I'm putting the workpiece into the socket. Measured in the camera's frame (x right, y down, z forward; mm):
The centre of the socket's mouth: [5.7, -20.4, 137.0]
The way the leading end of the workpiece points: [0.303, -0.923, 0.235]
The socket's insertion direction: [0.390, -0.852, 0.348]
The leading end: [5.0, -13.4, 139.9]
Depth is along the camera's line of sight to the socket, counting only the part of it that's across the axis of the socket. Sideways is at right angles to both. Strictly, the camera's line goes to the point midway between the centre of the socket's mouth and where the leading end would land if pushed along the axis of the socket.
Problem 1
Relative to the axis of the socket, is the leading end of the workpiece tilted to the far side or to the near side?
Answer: Near side
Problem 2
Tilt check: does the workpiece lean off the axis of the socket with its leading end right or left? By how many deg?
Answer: 6 degrees left
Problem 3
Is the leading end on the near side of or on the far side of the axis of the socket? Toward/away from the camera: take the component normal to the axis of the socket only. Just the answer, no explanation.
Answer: Far side
